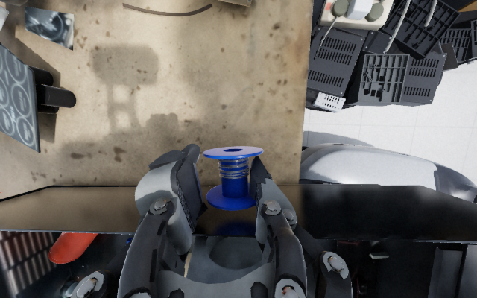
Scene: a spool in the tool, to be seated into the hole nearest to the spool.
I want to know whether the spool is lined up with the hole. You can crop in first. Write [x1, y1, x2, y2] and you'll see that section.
[150, 120, 320, 290]
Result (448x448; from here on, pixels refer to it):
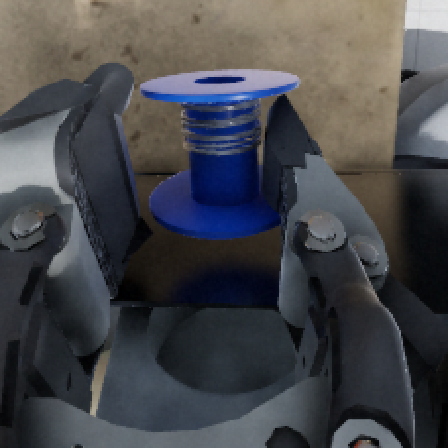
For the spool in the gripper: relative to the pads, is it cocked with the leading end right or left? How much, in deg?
1° right
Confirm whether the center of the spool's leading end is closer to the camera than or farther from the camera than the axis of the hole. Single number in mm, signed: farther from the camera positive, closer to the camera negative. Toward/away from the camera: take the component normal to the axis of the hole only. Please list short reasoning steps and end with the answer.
Leading end at (225, 196), hole at (231, 314)
Gap along the axis ≈ 34.1 mm
Pushed straight in, it lands at (230, 293)
Its miss has a component of 20.8 px farther from the camera
Scale that way ≈ 2.28 px/mm
Offset = 20.8 / 2.28 = 9.1 mm
So: 9.1
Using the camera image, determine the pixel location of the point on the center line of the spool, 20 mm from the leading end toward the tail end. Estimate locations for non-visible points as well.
(222, 136)
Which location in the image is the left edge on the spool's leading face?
(150, 201)
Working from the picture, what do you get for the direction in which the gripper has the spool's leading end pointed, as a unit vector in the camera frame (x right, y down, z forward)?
[0.05, 0.99, 0.15]
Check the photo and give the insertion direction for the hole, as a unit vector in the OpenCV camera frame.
[0.04, 0.99, 0.13]
